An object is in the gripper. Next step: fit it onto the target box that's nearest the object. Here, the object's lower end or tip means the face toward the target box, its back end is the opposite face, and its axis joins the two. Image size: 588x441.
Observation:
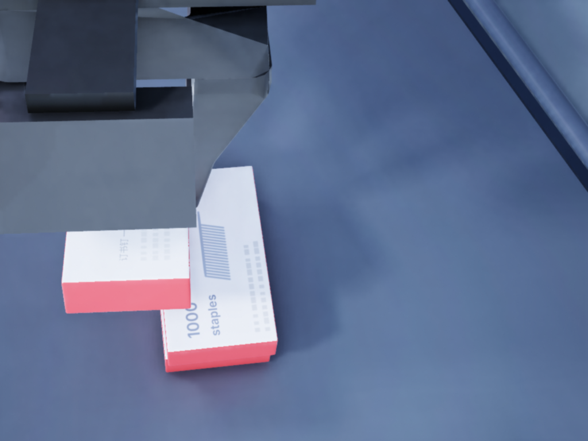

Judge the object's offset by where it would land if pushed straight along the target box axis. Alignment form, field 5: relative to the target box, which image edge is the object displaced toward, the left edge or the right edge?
Left edge
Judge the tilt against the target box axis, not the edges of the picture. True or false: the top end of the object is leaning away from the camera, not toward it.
True
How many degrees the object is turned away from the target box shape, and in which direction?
4° clockwise
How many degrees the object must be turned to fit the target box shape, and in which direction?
4° counterclockwise
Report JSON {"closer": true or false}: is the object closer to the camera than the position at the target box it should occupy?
{"closer": true}
